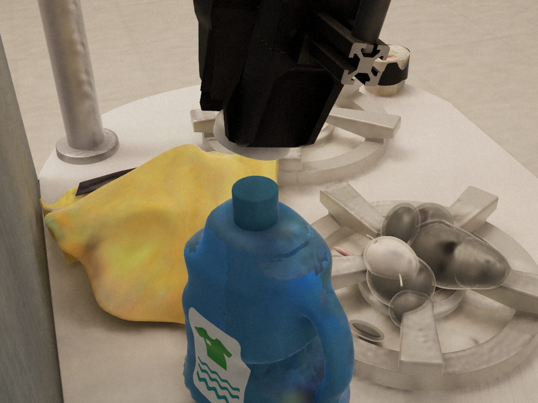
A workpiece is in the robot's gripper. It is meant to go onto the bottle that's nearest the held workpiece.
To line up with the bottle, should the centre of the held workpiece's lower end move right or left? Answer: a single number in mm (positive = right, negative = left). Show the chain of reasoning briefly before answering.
Lower end at [251, 140], bottle at [255, 187]
Gap along the axis ≈ 18.4 mm
Pushed straight on, it lands at [253, 189]
Its miss has a component of 1.6 px left
Scale that way ≈ 3.05 px/mm
Offset = 1.6 / 3.05 = 0.5 mm
Answer: 0.5
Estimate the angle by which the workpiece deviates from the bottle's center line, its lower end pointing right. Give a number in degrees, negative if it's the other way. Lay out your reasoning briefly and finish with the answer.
Lower end at [251, 140]
10 mm back along its center line: [259, 112]
If it were straight, that would be at [250, 112]
The difference has a component of 9.2 px right
At about 3.28 px/mm, that's 9.2 / 3.28 = 2.8 mm
Its back end leans asin(2.8 / 10) = 16° that way, so its lower end points left
Answer: -16
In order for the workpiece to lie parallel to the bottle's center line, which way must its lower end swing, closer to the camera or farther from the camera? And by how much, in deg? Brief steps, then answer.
If it were straight, the workpiece would be seen about 60° from end-on
It's seen about 64° from end-on
Its back end leans 64 - 60 = 4° farther from the camera, so its lower end points closer to the camera
Answer: 4° farther
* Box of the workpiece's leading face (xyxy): [212, 121, 289, 161]
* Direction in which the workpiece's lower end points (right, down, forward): [-0.26, 0.82, 0.51]
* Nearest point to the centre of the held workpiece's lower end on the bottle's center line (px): [253, 139]
